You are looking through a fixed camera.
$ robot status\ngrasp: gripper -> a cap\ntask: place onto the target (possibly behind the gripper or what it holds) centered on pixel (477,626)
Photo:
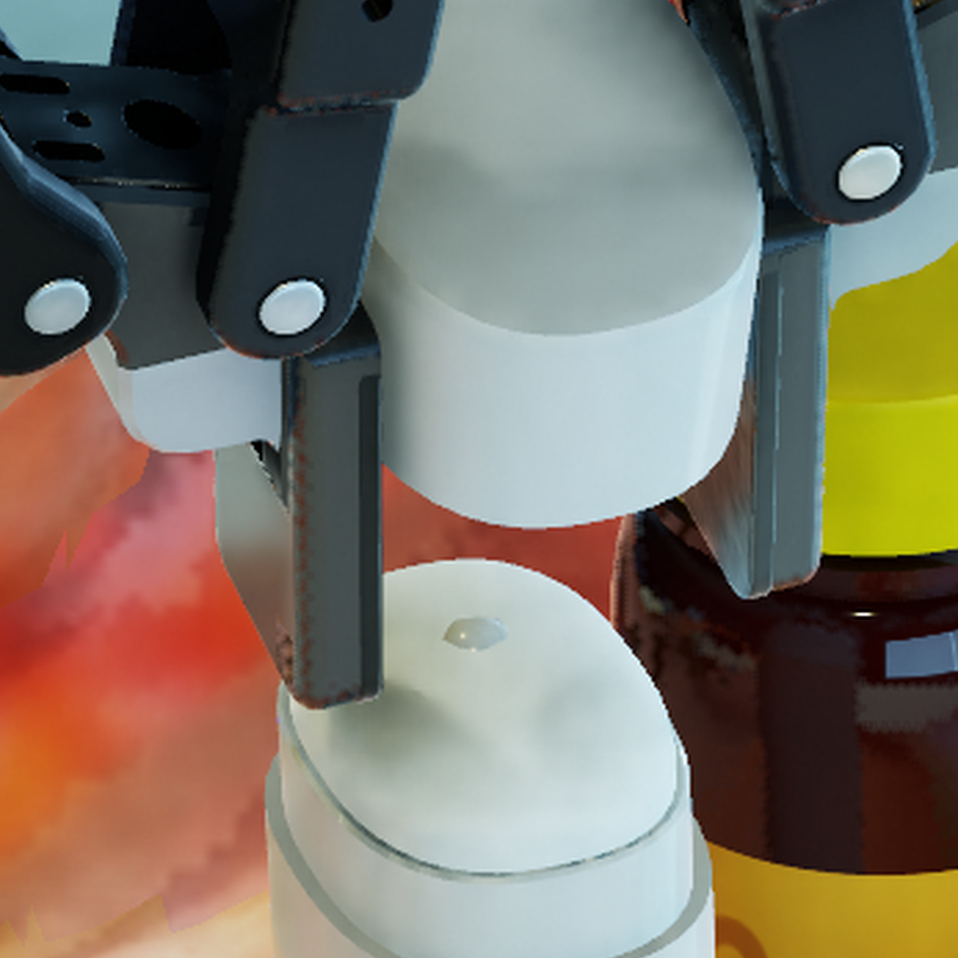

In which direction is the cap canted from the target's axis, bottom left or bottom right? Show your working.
Bottom at [507, 310]
20 mm back along its center line: [527, 127]
If it were straight, that would be at [497, 78]
The difference has a component of 27.6 px right
At about 13.48 px/mm, that's 27.6 / 13.48 = 2.0 mm
Its top leans asin(2.0 / 20) = 6° that way, so its bottom points left
Answer: Left
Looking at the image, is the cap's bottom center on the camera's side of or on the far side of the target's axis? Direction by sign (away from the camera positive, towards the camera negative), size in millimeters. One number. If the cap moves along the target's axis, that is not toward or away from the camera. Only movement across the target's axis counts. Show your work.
Bottom at [507, 310], target at [477, 626]
Gap along the axis ≈ 29.9 mm
Pushed straight on, it lands at [521, 646]
Its miss has a component of 21.1 px towards the camera
Scale that way ≈ 6.88 px/mm
Offset = 21.1 / 6.88 = 3.1 mm
Answer: -3.1
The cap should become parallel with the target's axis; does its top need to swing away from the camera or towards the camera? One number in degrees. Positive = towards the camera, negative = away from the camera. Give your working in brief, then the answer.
If it were straight, the cap would be seen about 60° from end-on
It's seen about 43° from end-on
Its top leans 60 - 43 = 17° towards the camera, so its bottom points away from the camera
Answer: -17
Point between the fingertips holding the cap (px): [515, 573]
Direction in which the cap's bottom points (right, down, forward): [-0.07, 0.65, 0.76]
